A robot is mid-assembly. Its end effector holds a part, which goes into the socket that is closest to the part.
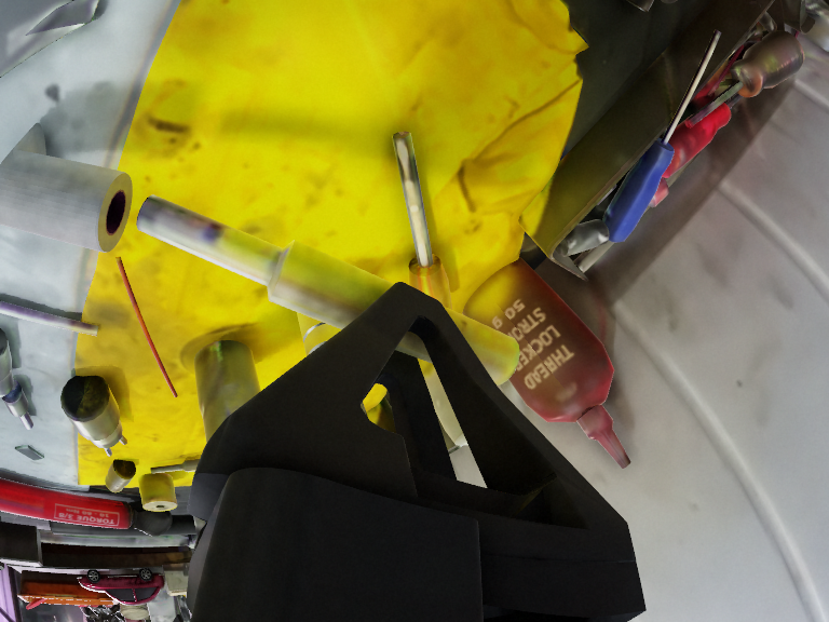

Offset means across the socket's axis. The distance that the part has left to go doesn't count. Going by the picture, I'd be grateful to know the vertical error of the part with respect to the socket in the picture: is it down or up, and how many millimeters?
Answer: Up, 2 mm
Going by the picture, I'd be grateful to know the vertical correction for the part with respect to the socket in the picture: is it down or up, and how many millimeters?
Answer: Down, 2 mm
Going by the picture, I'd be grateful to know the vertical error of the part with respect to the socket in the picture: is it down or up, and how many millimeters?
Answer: Up, 2 mm
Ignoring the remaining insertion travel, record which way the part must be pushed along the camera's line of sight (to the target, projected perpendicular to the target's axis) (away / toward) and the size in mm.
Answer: Toward, 2 mm
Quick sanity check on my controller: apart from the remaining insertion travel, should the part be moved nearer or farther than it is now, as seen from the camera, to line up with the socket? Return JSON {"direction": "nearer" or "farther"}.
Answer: {"direction": "nearer"}
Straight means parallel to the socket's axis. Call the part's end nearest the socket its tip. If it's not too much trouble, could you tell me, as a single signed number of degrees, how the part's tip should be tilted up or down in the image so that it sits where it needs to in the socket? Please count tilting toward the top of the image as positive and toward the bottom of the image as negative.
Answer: -8.3°
